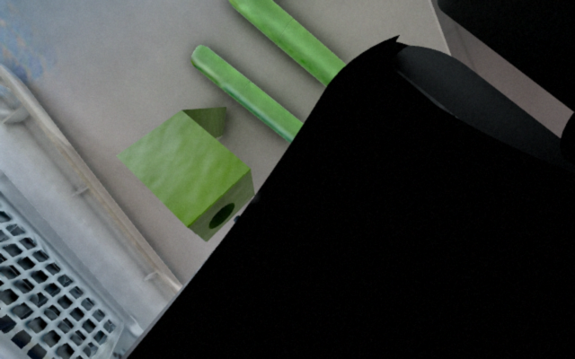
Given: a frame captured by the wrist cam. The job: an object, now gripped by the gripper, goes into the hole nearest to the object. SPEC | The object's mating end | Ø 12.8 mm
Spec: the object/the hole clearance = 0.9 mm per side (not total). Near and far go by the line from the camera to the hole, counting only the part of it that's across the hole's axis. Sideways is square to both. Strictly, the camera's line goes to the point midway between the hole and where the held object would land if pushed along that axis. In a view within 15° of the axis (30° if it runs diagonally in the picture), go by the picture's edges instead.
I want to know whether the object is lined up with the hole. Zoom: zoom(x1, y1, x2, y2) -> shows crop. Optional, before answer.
zoom(170, 160, 270, 260)
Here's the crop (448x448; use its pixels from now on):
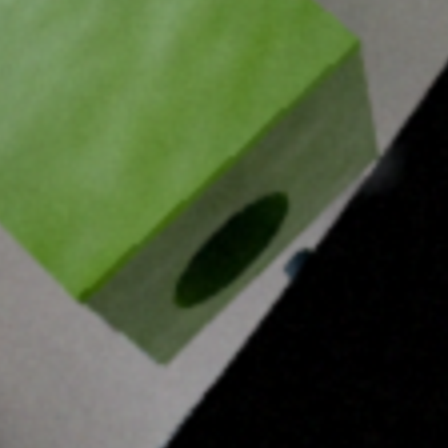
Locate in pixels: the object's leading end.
(295, 259)
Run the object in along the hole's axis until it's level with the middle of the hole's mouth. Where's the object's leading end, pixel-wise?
(275, 241)
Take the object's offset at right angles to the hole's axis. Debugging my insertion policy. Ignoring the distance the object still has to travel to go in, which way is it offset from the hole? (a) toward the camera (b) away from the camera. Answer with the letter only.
b
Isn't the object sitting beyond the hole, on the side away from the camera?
Yes
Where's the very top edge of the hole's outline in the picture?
(287, 195)
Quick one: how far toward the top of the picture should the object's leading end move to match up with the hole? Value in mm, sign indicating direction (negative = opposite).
-3
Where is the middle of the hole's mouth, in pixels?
(233, 250)
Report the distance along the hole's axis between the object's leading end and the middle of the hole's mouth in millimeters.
3 mm
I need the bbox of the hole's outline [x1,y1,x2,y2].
[173, 192, 289, 308]
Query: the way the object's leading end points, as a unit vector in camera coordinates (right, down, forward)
[-0.76, -0.61, 0.23]
